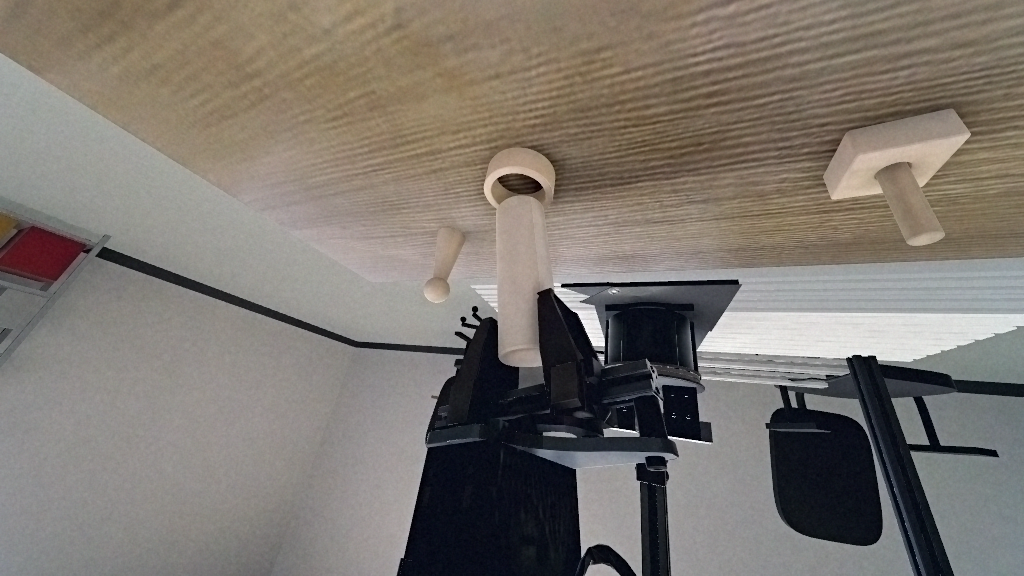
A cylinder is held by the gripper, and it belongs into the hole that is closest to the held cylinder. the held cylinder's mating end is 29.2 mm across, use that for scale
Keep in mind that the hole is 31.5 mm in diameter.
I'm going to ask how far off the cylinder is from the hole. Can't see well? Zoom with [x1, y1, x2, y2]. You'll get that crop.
[330, 140, 620, 430]
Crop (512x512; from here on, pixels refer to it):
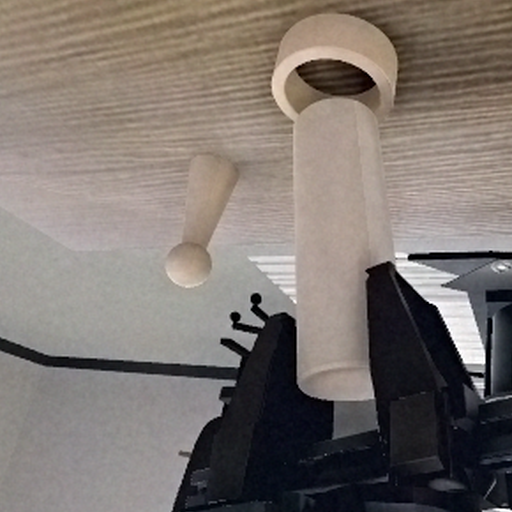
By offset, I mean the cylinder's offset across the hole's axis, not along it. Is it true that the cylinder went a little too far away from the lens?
Yes
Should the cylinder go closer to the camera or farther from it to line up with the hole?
Closer
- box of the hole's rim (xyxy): [284, 60, 379, 128]
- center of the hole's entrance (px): (331, 96)
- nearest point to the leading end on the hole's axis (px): (329, 109)
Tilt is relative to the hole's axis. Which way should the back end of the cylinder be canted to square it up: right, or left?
It should be canted left.
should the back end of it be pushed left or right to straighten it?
left
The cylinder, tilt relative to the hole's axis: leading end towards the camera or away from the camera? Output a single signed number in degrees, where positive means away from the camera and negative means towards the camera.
7.2
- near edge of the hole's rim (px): (337, 60)
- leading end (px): (335, 130)
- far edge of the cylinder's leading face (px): (330, 159)
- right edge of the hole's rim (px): (379, 105)
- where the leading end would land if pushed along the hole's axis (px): (337, 118)
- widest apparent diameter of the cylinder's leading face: 85 px
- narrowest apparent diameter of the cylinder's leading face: 61 px
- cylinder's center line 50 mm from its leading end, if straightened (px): (312, 261)
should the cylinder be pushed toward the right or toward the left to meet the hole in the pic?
toward the left
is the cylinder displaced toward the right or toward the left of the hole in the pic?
toward the right
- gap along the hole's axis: 5 mm
